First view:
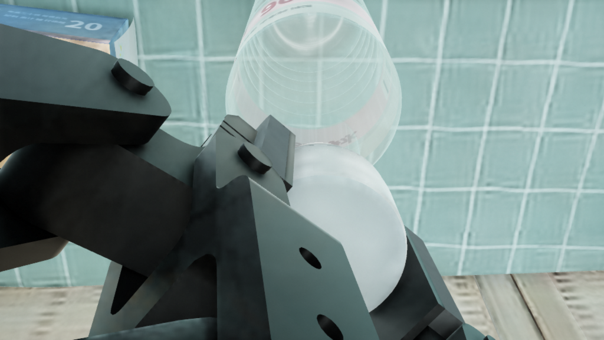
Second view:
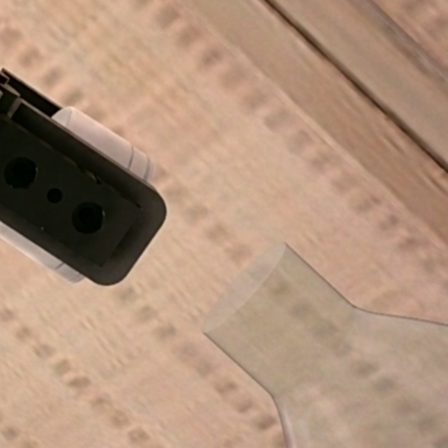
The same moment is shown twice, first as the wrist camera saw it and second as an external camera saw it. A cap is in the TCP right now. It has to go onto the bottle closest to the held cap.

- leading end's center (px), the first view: [319, 211]
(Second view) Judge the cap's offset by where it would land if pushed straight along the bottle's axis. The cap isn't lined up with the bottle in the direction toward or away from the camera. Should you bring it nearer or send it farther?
Farther
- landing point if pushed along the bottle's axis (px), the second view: [220, 321]
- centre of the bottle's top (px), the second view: [243, 287]
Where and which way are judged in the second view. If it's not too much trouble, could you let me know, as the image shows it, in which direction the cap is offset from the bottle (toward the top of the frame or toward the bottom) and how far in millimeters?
Toward the bottom of the frame, 8 mm
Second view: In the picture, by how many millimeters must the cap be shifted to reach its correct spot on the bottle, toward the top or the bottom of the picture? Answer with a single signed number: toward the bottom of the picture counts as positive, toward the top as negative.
-8 mm
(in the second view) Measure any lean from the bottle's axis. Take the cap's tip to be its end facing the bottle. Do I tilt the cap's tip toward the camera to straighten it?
Yes.
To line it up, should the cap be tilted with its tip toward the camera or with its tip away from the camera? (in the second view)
Tilt it 6.0° with its tip toward the camera.
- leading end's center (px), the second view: [111, 221]
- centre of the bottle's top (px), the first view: [317, 185]
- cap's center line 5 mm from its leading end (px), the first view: [319, 220]
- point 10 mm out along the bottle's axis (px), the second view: [208, 255]
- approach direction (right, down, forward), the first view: [0.00, -0.47, 0.88]
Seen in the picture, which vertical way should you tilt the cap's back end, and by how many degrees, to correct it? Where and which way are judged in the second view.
Up, 8.9°
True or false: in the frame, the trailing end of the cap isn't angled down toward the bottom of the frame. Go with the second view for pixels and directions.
False
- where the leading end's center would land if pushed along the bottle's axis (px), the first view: [315, 148]
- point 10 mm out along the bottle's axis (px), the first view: [319, 204]
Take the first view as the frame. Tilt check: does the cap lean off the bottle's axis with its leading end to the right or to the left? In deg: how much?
1.1° left
